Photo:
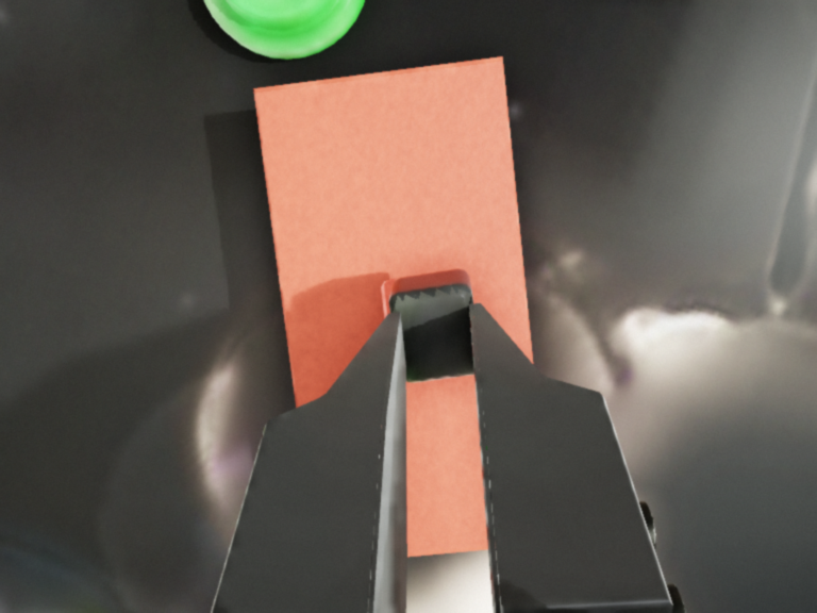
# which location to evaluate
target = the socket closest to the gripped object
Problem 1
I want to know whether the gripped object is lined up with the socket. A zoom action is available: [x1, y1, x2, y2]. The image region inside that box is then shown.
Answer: [320, 210, 550, 440]
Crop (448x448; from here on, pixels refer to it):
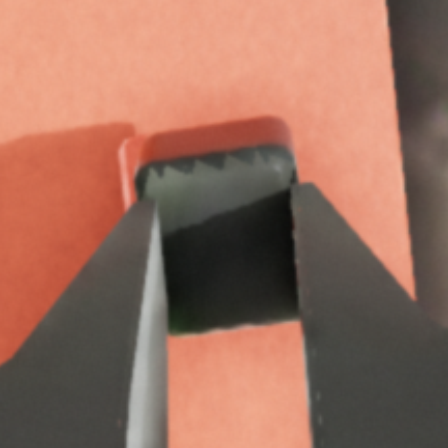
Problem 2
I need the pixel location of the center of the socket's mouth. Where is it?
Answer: (203, 215)
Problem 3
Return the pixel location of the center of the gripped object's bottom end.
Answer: (226, 201)
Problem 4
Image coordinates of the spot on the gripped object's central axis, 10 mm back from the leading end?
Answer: (225, 244)
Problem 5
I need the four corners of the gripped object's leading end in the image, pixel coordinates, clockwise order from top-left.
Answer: (138, 130), (287, 107), (312, 270), (167, 291)
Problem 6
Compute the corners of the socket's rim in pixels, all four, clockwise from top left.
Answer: (116, 137), (270, 119), (289, 293), (137, 309)
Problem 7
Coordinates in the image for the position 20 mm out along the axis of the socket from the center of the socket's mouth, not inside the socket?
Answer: (196, 248)
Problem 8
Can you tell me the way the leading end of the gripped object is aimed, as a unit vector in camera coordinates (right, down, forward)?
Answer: [0.04, -0.31, 0.95]
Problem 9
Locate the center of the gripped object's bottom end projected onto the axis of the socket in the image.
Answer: (197, 241)
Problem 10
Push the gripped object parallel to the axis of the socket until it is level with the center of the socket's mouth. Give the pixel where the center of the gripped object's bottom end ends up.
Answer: (228, 180)
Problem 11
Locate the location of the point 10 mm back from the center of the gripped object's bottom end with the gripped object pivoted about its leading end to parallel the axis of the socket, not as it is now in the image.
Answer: (224, 217)
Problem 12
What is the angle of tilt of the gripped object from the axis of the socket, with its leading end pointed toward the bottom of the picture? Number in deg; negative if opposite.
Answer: -12
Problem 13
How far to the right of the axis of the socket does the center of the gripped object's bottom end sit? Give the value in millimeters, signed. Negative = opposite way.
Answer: 2.3
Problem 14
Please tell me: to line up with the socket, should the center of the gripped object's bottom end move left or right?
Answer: left
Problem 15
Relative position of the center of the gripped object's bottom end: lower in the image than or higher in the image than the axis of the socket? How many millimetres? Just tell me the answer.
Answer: higher, 3.2 mm
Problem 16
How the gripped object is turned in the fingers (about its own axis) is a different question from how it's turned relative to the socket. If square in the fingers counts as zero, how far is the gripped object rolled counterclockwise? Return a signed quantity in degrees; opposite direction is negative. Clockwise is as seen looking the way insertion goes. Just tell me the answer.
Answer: 4
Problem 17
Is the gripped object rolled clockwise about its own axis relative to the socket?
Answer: no
